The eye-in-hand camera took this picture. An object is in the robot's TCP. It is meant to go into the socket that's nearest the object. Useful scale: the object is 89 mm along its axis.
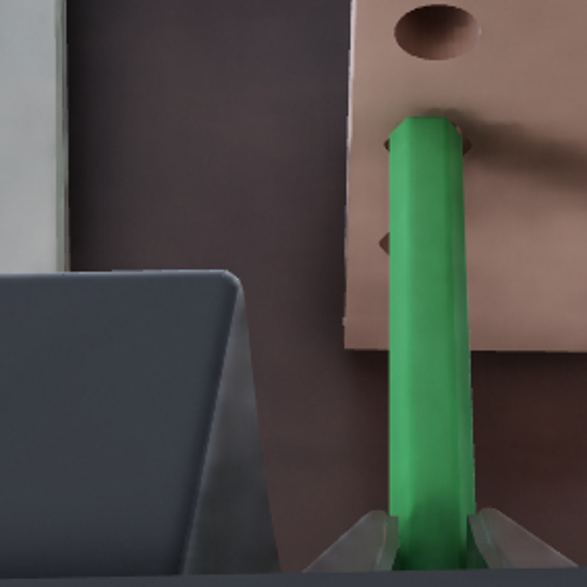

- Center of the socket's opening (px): [428, 145]
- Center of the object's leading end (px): [425, 133]
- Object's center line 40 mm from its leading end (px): [432, 500]
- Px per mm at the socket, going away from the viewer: 5.6
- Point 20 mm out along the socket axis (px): [430, 308]
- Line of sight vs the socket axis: 54°
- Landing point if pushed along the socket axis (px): [425, 125]

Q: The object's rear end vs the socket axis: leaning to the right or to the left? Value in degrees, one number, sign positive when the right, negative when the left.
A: 0

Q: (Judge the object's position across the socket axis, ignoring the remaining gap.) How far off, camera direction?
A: 3 mm too close to the camera.

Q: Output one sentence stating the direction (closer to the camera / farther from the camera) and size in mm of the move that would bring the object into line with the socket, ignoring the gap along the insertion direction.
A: Move it 3 mm farther from the camera.

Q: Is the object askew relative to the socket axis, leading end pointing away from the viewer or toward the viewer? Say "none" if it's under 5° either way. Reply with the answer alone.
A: none
